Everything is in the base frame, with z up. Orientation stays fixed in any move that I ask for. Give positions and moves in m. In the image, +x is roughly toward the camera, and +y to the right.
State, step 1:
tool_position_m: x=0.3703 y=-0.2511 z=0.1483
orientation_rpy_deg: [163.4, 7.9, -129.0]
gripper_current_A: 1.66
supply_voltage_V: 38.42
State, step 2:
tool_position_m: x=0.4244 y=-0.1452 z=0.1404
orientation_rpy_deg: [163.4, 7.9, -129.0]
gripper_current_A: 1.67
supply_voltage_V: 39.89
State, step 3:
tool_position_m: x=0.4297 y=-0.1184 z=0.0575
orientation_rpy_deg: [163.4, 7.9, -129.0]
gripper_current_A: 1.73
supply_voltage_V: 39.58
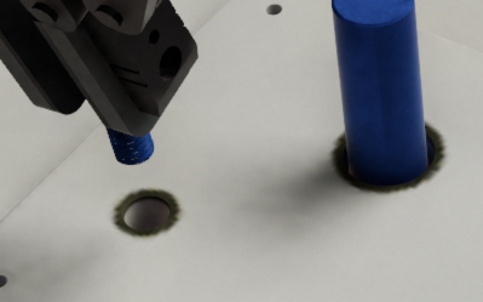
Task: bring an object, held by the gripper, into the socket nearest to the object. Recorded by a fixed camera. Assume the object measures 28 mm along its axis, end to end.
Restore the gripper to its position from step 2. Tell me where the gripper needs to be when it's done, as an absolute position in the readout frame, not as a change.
x=0.4244 y=-0.1452 z=0.1404
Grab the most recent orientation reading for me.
[163.4, 7.9, -129.0]
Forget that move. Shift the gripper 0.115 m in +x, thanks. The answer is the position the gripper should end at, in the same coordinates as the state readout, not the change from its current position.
x=0.5447 y=-0.1184 z=0.0575
